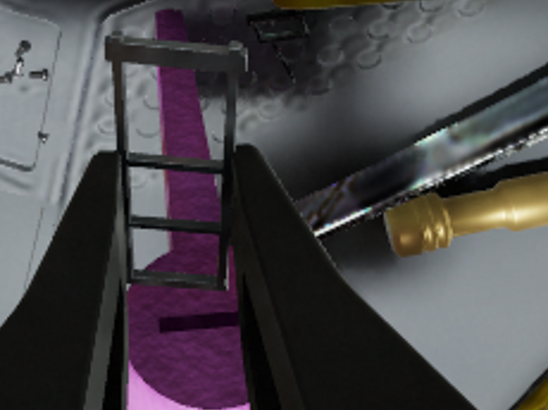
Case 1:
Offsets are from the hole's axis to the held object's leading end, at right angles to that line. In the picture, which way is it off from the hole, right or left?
left
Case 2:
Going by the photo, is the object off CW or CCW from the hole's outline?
It's off 14° CW.
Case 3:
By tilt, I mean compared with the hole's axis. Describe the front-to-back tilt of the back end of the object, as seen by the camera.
Leaning away from the camera
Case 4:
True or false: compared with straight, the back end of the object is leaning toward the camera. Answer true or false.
false
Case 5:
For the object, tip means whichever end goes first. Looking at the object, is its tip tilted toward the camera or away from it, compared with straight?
toward
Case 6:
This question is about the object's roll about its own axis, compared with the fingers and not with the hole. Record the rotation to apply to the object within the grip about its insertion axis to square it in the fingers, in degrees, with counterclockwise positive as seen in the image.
+11°
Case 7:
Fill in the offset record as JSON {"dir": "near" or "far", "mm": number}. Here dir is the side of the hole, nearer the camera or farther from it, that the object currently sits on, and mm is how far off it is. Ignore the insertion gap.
{"dir": "near", "mm": 4}
